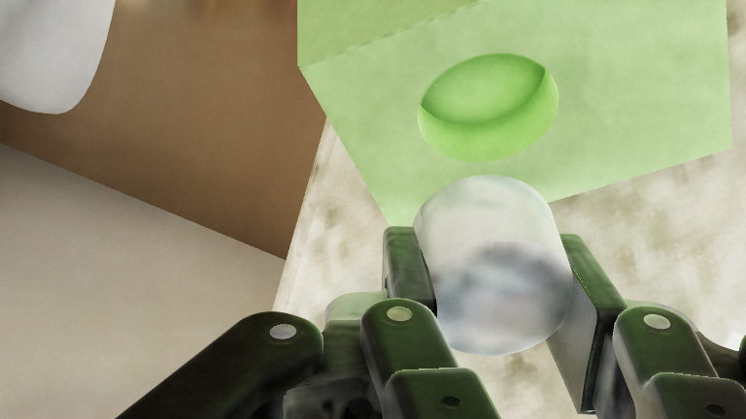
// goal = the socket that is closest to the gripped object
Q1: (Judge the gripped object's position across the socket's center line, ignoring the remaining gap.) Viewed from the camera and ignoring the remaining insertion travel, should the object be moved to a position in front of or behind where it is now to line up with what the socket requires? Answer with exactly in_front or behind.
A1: in_front

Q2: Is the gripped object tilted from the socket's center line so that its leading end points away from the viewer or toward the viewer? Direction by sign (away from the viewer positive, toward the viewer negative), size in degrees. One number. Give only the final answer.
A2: 12
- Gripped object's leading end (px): [481, 234]
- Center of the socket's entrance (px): [488, 111]
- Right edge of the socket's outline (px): [558, 93]
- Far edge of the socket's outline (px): [498, 159]
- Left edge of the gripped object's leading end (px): [412, 250]
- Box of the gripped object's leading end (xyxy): [410, 175, 553, 287]
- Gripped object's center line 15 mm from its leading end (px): [492, 280]
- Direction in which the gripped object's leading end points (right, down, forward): [-0.02, -0.59, 0.81]
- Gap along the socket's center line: 0.0281 m
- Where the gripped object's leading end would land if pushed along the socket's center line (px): [462, 145]
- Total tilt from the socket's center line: 12°
